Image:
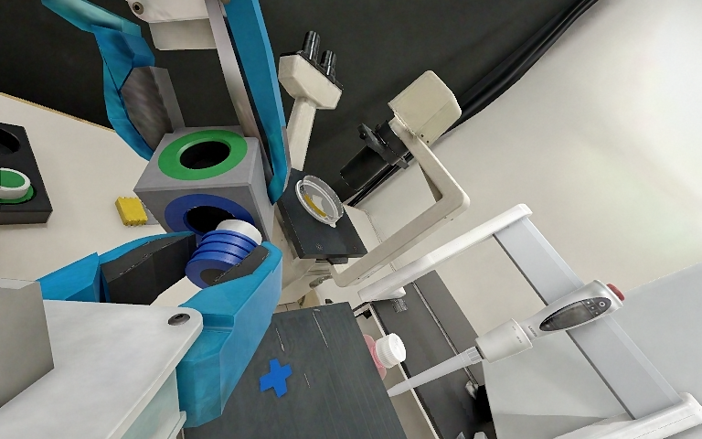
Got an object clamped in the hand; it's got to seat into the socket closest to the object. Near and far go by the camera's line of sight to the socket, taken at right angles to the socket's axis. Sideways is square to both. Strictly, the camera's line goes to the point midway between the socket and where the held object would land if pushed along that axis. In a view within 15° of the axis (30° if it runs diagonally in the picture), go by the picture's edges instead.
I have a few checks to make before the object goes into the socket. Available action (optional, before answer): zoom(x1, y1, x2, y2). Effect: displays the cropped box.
zoom(130, 140, 330, 340)
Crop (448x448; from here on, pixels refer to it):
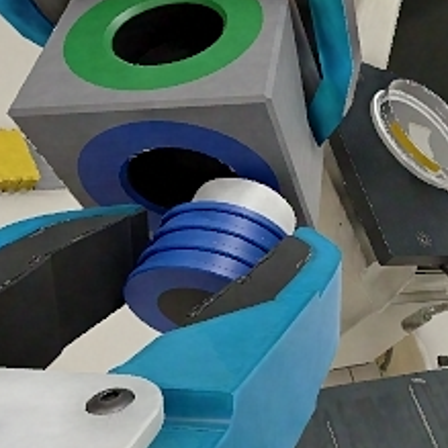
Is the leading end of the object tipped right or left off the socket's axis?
Right
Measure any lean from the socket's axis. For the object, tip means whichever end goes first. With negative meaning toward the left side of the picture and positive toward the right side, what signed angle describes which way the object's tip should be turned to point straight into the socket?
-11°
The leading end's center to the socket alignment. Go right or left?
Left
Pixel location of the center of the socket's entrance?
(183, 186)
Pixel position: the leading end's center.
(246, 210)
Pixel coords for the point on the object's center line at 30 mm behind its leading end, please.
(213, 286)
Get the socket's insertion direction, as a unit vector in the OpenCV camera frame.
[-0.12, -0.76, 0.64]
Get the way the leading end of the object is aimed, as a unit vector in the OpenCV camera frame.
[0.04, -0.70, 0.71]
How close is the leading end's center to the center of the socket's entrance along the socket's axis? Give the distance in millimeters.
4 mm
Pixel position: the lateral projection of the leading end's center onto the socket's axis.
(180, 196)
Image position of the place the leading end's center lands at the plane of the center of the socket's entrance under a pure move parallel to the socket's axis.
(248, 200)
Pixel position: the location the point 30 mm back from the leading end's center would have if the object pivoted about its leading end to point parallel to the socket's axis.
(232, 290)
